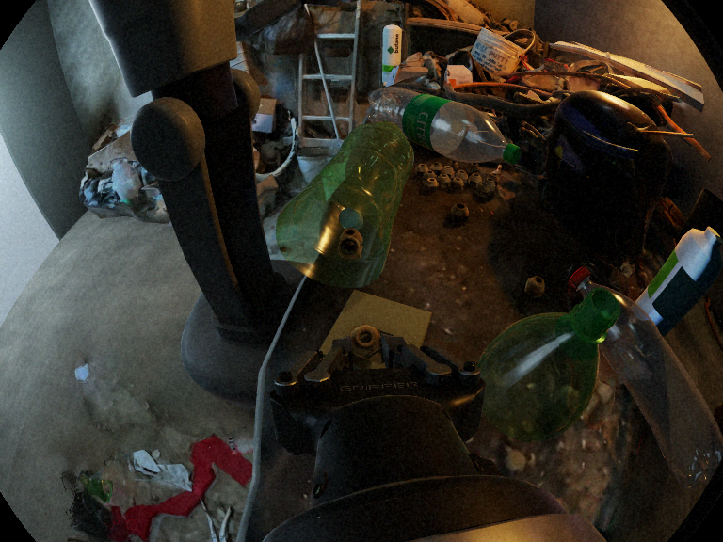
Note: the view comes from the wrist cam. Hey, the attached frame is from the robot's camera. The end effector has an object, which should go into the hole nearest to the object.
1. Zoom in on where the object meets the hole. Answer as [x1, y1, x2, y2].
[310, 310, 410, 410]
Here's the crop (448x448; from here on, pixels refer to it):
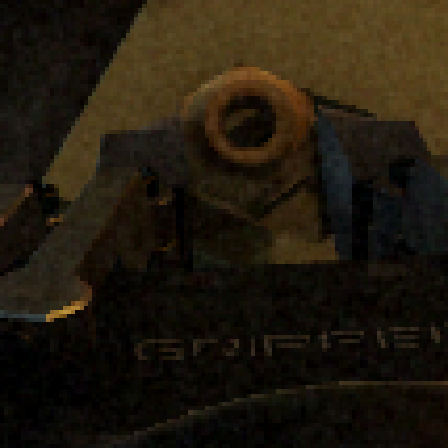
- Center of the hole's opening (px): [305, 163]
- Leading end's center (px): [246, 151]
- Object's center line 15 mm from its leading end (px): [249, 127]
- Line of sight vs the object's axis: 16.1°
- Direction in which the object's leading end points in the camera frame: [-0.02, 0.50, 0.86]
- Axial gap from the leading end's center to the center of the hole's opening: 3 mm
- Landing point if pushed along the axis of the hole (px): [247, 159]

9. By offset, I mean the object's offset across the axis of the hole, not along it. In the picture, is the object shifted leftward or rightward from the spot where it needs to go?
It's shifted leftward.

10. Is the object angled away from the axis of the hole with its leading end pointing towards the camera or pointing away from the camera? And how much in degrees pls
Away, 12.9°

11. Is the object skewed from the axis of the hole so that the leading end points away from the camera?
Yes

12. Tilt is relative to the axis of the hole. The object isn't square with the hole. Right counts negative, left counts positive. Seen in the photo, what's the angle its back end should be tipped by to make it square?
3.8°

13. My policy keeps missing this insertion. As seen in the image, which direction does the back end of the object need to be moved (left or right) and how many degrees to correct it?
Left, 3.8 degrees

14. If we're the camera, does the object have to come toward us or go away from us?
toward us

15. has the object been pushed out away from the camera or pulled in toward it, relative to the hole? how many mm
pushed out away from the camera, 2 mm
